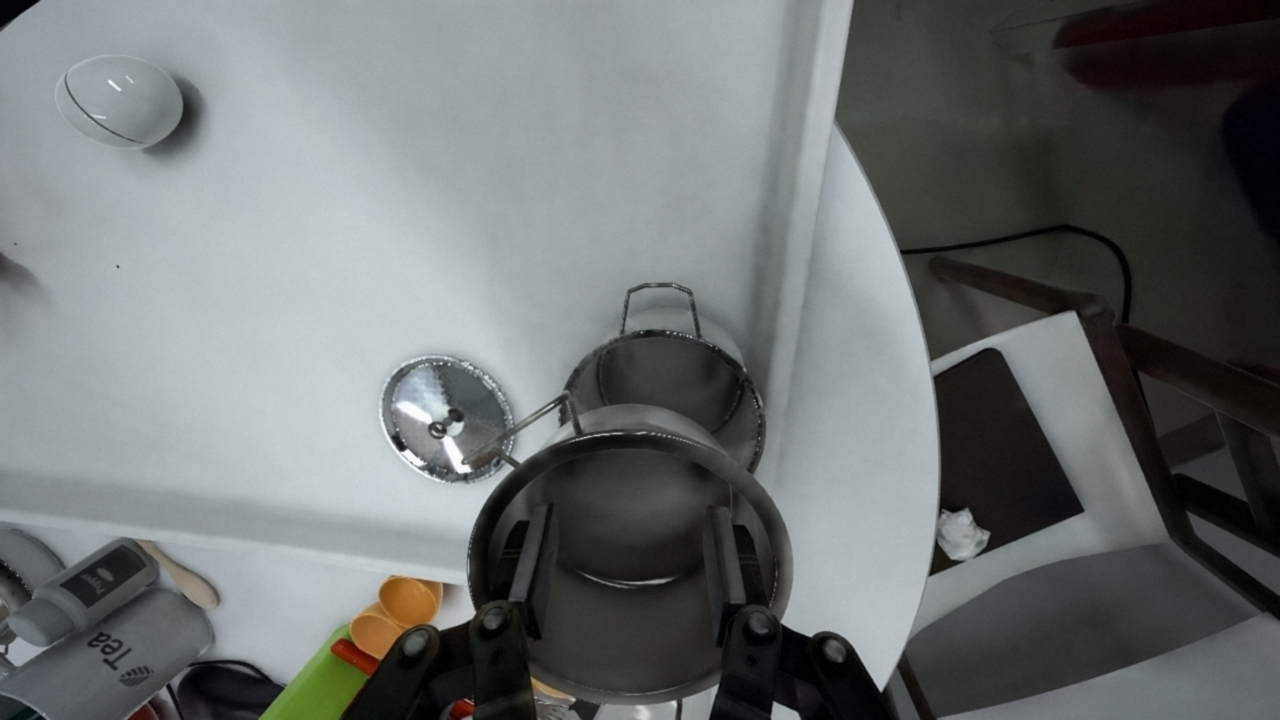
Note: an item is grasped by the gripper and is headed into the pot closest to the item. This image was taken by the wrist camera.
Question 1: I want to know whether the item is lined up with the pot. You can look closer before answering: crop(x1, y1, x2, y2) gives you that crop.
crop(490, 250, 890, 650)
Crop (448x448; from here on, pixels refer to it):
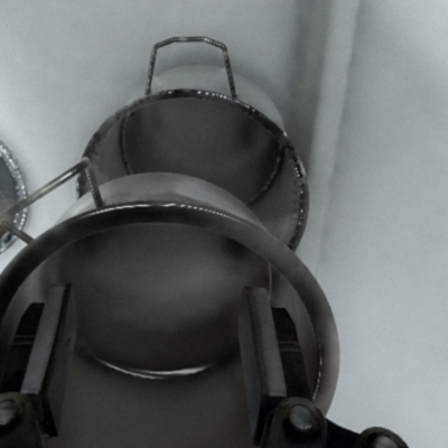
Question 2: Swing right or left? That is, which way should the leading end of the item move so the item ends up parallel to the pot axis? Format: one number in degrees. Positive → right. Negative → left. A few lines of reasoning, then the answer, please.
Leading end at (159, 280)
50 mm back along its center line: (156, 386)
If it were straight, that would be at (131, 393)
The difference has a component of 22.4 px right
At about 3.77 px/mm, that's 22.4 / 3.77 = 5.9 mm
Its rear end leans asin(5.9 / 50) = 7° that way, so its leading end points left
=> +7
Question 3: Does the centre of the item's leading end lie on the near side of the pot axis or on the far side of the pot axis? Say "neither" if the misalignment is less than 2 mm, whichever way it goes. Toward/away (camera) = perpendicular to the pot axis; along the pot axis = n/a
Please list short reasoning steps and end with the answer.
Leading end at (159, 280), pot at (189, 203)
Gap along the axis ≈ 33.8 mm
Pushed straight in, it lands at (171, 231)
Its miss has a component of 31.8 px to the far side
Scale that way ≈ 2.12 px/mm
Offset = 31.8 / 2.12 = 15.0 mm
=> Far side
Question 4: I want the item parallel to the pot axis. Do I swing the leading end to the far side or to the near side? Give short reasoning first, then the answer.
Leading end at (159, 280)
50 mm back along its center line: (156, 386)
If it were straight, that would be at (131, 393)
The difference has a component of 11.5 px to the near side
At about 2.88 px/mm, that's 11.5 / 2.88 = 4.0 mm
Its rear end leans asin(4.0 / 50) = 5° that way, so its leading end points to the far side
=> Near side
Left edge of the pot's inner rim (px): (84, 178)
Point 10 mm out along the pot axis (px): (187, 215)
